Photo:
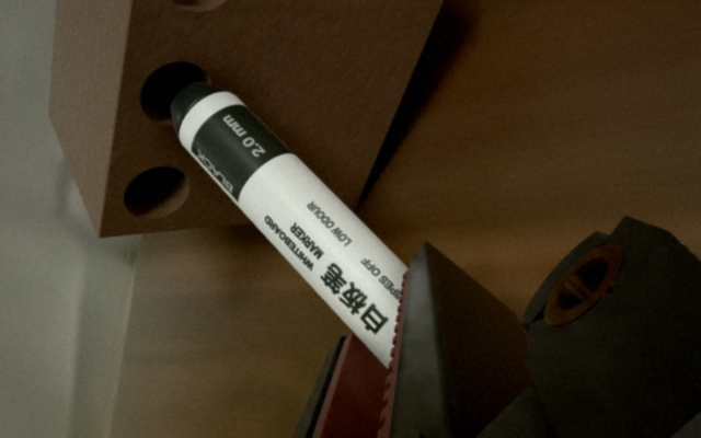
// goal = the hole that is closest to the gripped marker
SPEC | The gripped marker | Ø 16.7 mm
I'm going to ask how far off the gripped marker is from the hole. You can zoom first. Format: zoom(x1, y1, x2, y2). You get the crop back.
zoom(90, 20, 360, 290)
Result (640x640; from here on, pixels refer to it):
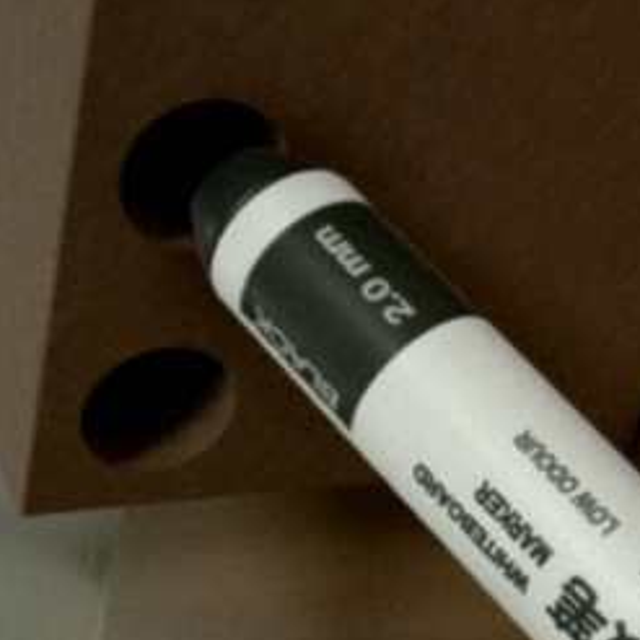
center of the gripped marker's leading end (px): (236, 189)
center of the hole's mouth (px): (206, 178)
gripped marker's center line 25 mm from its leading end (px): (392, 353)
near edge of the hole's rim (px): (163, 113)
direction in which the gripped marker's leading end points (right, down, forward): [-0.67, -0.67, 0.32]
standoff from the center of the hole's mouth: 4 mm
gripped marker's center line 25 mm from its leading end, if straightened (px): (335, 336)
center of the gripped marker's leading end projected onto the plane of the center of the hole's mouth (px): (222, 169)
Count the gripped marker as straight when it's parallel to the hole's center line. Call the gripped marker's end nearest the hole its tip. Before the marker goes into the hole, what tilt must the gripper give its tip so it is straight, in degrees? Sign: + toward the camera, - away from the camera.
-16.1°
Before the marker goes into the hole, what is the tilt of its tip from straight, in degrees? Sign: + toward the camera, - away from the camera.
+16.1°
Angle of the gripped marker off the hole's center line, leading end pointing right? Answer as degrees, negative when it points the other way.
-8.4
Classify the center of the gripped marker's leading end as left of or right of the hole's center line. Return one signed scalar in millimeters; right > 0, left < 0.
+2
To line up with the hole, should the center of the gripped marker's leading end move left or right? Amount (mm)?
2 mm left
